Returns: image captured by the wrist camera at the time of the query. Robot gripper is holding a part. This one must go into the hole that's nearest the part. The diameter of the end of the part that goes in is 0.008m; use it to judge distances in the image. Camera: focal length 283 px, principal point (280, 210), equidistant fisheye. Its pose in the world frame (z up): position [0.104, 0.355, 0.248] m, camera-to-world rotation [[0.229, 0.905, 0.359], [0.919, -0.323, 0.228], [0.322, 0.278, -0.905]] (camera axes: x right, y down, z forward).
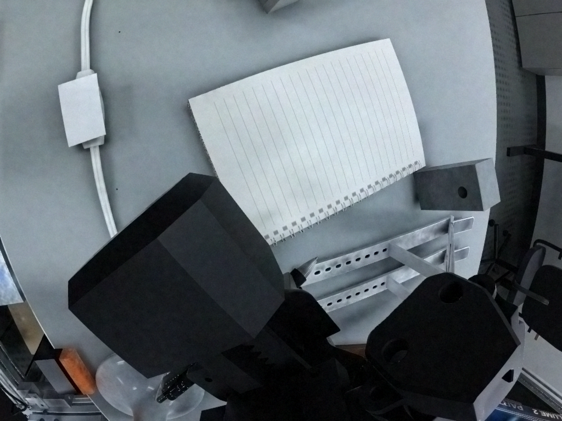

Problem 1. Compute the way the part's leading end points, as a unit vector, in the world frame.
[-0.32, 0.93, -0.20]
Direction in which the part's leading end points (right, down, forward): [0.71, -0.64, 0.28]
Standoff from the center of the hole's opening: 154 mm
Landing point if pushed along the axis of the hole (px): (463, 195)
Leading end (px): (318, 256)
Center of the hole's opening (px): (462, 192)
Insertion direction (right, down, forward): [0.93, -0.29, 0.24]
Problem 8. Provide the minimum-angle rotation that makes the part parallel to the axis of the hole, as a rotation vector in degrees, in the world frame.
[12, 0, -21]
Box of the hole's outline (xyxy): [457, 186, 467, 198]
